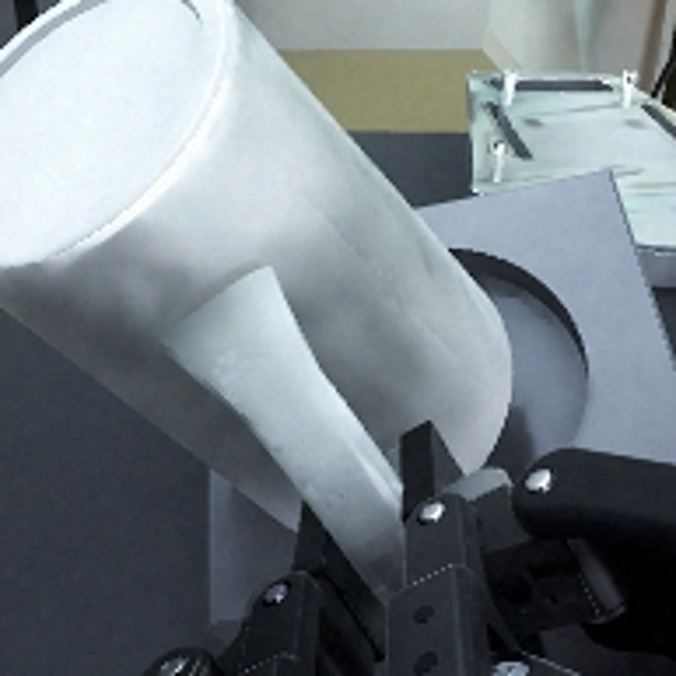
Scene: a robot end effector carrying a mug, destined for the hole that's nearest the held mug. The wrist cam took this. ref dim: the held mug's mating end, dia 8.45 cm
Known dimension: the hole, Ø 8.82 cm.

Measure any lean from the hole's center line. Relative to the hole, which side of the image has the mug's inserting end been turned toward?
Right
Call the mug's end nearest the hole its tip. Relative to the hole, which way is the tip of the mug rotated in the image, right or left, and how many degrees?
Right, 13.0 degrees
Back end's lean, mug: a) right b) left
b
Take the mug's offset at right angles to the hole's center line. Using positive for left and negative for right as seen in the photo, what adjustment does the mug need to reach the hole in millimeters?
-18.2 mm
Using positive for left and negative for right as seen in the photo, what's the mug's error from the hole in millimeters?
+18.2 mm
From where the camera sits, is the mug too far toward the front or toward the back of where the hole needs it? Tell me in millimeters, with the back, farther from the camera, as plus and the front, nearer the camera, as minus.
-3.0 mm
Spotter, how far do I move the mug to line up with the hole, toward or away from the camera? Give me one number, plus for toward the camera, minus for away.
-3.0 mm
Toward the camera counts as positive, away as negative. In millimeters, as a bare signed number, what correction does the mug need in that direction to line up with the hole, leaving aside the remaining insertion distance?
-3.0
